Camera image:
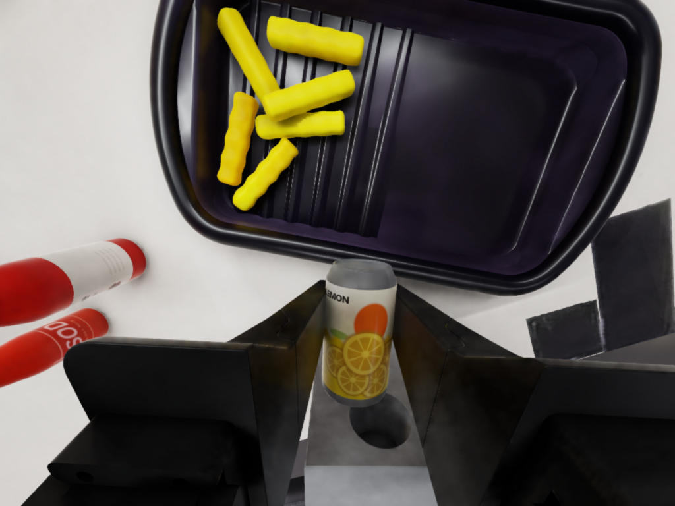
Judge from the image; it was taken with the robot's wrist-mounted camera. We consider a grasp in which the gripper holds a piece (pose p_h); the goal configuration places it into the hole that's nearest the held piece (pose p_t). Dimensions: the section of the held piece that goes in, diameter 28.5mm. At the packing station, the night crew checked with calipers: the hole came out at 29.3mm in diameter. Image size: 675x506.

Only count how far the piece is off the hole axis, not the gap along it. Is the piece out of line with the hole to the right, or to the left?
left
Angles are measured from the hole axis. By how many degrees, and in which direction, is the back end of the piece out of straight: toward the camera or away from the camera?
6.7°, away from the camera
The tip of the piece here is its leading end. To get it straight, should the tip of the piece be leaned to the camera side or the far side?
Lean it 6.7° to the far side.
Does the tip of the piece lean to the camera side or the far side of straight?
It leans to the camera side, by 6.7°.
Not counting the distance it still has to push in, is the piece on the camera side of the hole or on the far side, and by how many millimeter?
On the camera side, 7 mm.
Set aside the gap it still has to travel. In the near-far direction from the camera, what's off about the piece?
It's too near the camera.
